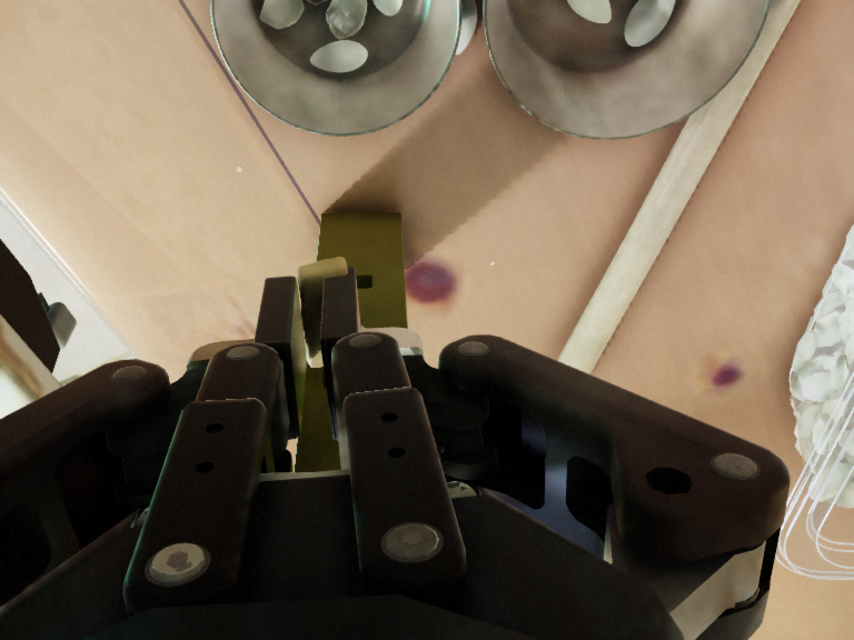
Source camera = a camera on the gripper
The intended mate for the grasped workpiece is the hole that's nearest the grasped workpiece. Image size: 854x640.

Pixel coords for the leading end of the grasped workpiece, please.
[328, 362]

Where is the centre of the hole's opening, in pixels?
[347, 380]

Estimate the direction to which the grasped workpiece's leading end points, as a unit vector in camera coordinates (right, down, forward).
[-0.01, 0.81, 0.59]

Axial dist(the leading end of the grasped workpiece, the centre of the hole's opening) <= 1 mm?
no

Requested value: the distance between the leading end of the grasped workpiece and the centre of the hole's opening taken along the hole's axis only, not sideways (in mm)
5.3

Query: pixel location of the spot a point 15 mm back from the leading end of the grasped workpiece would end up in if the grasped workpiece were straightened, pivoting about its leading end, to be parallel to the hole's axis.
[325, 309]

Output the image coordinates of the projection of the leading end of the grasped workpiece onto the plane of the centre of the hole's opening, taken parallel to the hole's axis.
[329, 380]

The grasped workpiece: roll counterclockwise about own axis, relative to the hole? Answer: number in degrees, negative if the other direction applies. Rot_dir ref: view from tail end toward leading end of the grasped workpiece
9

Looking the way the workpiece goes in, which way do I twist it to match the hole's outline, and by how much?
Clockwise, 9°

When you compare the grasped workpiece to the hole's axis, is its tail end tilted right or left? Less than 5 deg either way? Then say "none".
none

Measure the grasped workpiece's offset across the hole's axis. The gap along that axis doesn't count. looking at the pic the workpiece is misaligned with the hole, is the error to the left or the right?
to the left

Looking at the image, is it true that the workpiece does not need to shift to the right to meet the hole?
No

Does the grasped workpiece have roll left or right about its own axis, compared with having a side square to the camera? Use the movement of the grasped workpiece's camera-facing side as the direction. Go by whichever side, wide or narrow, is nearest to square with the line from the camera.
right
